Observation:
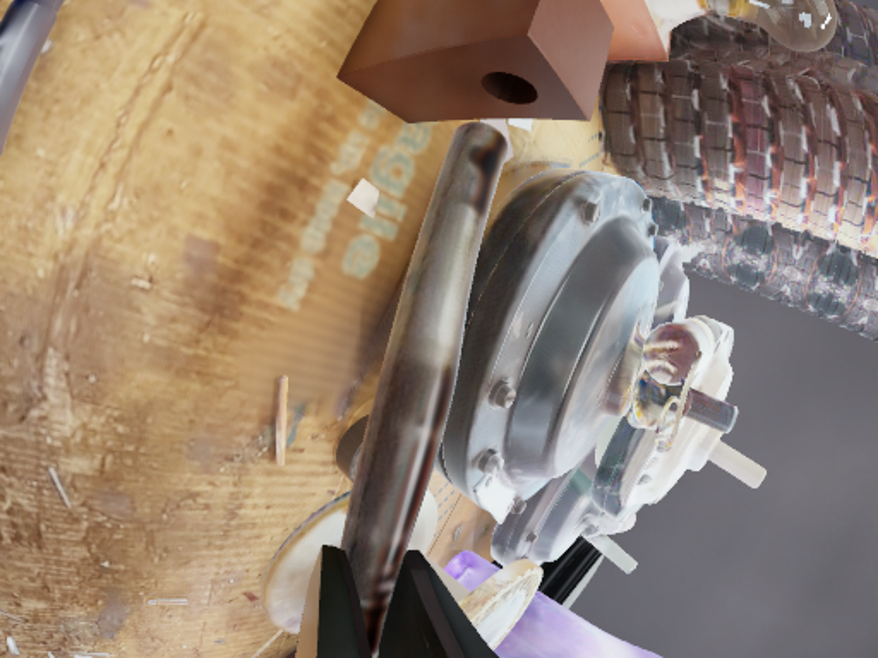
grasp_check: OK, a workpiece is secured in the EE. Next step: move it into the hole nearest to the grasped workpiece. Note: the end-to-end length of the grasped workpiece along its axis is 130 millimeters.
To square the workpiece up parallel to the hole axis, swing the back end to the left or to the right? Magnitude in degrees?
Left, 4°
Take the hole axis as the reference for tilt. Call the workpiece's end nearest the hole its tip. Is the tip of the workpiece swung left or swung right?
It's swung left.
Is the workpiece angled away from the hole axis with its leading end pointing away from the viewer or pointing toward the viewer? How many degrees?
Away, 16°
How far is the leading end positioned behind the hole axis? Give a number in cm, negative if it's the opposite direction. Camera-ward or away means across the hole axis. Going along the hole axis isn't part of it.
-0.05
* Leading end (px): (481, 134)
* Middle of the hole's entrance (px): (509, 88)
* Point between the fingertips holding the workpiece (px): (357, 585)
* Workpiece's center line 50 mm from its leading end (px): (432, 326)
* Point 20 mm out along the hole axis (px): (486, 152)
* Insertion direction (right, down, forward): [0.33, -0.94, -0.10]
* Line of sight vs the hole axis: 60°
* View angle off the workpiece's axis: 51°
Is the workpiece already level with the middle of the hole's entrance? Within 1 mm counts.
No
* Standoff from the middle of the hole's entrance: 1.58 cm
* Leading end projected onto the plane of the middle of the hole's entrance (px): (499, 84)
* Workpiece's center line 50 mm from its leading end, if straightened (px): (415, 323)
